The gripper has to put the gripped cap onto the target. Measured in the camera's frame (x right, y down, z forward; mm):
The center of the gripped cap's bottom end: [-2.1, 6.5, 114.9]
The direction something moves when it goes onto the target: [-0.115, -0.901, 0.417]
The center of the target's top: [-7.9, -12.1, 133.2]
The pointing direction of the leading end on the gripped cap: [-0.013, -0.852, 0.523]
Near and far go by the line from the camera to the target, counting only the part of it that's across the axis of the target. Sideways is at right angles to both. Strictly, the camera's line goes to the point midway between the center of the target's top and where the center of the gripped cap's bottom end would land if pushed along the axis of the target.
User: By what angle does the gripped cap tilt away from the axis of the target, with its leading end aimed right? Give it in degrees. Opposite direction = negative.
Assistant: 6
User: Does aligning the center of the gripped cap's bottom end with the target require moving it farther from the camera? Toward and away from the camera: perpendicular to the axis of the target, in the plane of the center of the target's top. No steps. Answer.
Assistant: yes
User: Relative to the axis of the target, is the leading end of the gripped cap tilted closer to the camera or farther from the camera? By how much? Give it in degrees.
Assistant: farther, 7 degrees
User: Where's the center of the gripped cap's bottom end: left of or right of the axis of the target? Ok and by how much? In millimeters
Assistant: right, 3.1 mm
